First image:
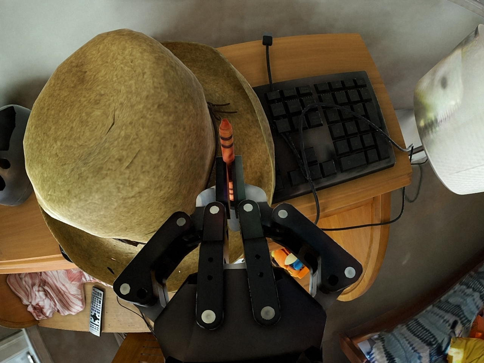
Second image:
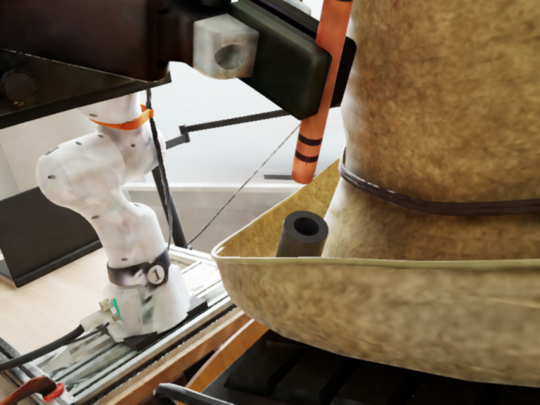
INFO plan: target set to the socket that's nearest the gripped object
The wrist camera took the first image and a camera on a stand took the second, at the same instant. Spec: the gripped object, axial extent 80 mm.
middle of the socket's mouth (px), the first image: [233, 202]
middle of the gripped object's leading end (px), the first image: [233, 197]
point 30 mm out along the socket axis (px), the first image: [231, 181]
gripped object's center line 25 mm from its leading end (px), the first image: [230, 178]
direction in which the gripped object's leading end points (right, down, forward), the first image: [0.03, 0.60, 0.80]
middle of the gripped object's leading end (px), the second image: [301, 178]
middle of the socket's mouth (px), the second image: [306, 226]
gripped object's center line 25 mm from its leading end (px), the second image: [315, 113]
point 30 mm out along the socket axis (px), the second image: [324, 159]
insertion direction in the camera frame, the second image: [-0.15, 0.73, 0.66]
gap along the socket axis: 18 mm
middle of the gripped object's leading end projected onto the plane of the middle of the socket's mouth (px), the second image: [292, 216]
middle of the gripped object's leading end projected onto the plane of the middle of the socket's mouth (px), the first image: [234, 208]

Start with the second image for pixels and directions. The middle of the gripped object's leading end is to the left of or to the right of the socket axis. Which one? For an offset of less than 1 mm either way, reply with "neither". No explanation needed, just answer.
left

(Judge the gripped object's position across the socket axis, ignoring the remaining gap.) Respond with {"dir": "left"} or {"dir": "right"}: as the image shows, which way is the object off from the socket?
{"dir": "left"}

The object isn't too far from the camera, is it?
Yes, it is.

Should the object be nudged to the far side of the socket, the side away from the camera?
No

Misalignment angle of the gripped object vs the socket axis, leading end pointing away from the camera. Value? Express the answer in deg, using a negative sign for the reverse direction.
-1

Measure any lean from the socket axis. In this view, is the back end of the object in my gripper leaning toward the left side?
Yes

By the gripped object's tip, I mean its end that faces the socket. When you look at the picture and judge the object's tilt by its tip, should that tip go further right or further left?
The tip should go further left.

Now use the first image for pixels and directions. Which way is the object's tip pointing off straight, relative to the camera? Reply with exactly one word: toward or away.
away

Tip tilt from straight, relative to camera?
2° away from the camera.
